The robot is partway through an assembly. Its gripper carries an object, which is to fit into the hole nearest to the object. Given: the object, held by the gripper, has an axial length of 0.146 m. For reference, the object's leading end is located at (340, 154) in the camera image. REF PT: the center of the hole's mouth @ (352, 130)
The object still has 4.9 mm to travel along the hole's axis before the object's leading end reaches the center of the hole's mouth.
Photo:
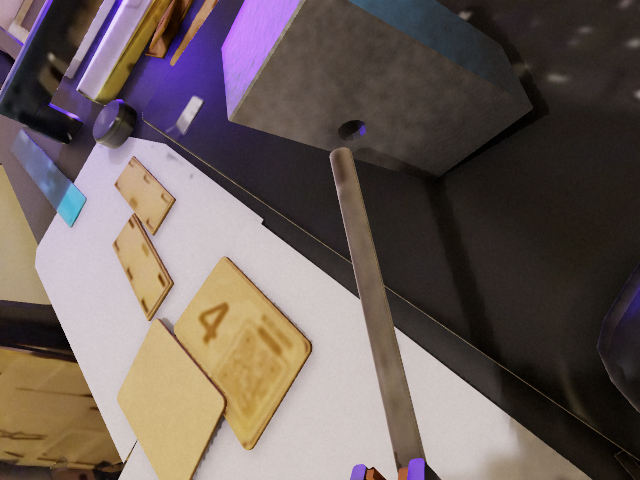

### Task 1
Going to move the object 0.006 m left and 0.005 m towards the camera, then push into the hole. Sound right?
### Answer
No. That move goes the wrong way. Shift the object 0.006 m right and 0.005 m towards the camera. Then slide it straight in.
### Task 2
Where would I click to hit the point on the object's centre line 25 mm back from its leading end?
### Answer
(354, 215)
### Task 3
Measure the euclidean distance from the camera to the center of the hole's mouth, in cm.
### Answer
14.8 cm
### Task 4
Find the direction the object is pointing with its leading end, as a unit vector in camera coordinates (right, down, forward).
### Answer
[-0.17, -0.90, 0.41]
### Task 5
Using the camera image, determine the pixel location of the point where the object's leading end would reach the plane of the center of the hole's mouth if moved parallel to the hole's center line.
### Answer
(337, 143)
